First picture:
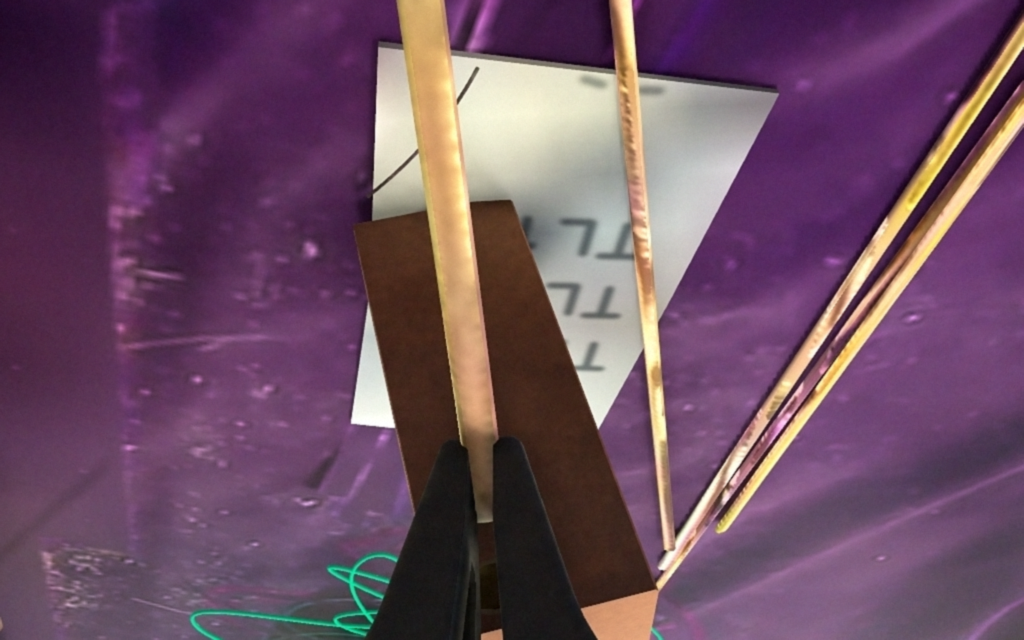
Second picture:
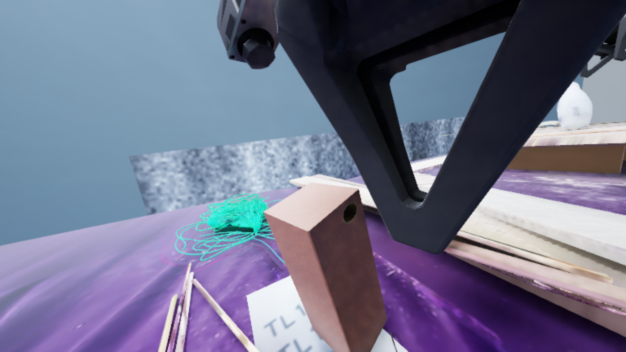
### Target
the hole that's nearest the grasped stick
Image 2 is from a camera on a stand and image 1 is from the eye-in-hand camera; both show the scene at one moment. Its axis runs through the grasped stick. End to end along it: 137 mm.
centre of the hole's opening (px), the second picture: (350, 212)
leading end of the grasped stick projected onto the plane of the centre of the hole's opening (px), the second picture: (350, 216)
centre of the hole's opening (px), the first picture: (495, 585)

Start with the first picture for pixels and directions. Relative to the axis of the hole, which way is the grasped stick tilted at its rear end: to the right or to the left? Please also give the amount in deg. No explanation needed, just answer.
2° left

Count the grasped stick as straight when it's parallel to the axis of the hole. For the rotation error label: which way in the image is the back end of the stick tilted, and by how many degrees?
Left, 2°

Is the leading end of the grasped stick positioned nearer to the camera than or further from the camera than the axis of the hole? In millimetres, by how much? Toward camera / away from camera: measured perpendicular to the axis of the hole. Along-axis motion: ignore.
2.2 mm further

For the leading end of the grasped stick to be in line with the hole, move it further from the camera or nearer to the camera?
nearer
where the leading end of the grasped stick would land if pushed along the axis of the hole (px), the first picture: (494, 572)
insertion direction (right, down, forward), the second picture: [-0.67, -0.06, 0.74]
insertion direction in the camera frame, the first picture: [0.03, 0.65, 0.76]
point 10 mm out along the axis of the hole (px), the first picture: (492, 554)
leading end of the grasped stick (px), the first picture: (489, 513)
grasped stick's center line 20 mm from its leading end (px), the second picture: (460, 248)

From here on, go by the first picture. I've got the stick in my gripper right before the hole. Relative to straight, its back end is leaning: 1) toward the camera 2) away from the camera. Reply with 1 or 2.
2

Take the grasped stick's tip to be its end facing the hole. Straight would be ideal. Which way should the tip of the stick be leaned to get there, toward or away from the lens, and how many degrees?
Away from the lens, 3°
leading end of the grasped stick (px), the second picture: (391, 227)
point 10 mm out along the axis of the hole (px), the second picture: (371, 217)
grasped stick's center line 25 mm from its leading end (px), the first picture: (474, 401)

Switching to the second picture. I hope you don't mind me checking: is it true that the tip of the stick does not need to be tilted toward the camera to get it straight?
Yes

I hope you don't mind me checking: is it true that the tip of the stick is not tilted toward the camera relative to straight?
No
